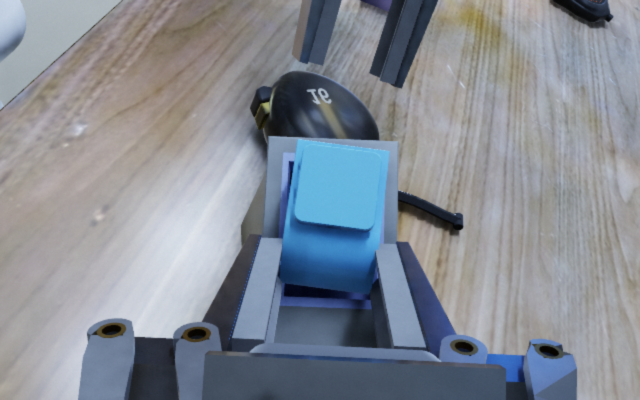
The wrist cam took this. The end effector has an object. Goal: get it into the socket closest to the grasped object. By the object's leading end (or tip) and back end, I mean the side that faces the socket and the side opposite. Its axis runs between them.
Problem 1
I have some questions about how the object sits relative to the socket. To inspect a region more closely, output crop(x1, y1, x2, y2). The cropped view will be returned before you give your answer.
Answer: crop(210, 130, 450, 370)
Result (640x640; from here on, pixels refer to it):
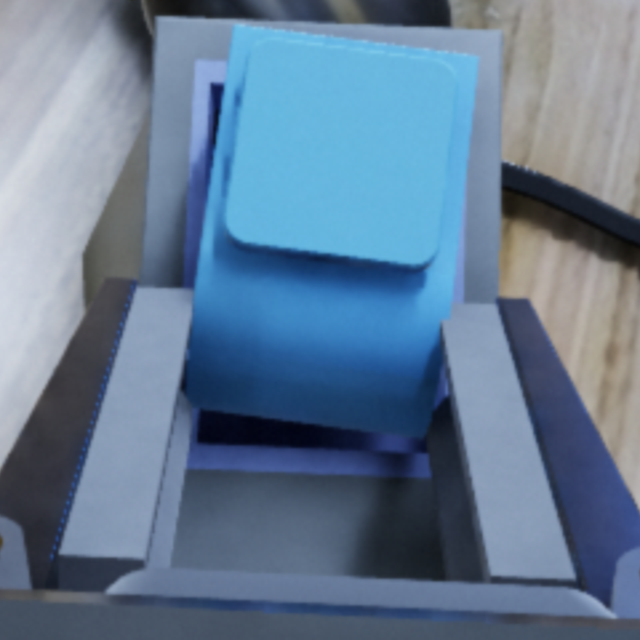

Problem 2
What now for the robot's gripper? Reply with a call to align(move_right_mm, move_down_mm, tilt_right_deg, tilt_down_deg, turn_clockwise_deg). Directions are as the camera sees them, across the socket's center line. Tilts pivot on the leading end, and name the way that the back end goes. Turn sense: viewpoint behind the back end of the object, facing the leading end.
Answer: align(-0.4, 2.0, 0, 1, -5)

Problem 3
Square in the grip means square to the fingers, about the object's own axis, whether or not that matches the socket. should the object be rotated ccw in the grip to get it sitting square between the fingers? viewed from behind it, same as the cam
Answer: yes

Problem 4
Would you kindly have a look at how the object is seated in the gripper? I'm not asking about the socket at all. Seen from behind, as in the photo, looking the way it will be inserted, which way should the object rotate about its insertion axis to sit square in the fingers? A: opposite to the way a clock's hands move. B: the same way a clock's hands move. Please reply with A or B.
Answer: A

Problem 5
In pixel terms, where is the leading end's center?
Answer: (327, 248)

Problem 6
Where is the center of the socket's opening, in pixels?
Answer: (324, 263)

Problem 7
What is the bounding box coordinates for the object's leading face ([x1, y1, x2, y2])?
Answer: [187, 67, 461, 439]

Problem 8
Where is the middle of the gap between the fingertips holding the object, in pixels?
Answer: (312, 364)

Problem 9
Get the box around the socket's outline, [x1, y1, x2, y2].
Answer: [190, 82, 451, 453]

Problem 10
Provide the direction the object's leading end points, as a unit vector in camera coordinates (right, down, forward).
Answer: [-0.01, 0.22, 0.98]

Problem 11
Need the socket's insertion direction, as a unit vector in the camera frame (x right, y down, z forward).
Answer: [-0.01, 0.19, 0.98]

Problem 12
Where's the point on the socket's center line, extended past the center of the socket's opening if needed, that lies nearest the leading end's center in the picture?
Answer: (324, 263)

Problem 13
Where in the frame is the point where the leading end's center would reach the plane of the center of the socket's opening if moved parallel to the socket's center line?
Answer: (327, 249)

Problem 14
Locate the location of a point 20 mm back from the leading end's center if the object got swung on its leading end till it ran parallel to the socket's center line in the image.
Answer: (332, 223)
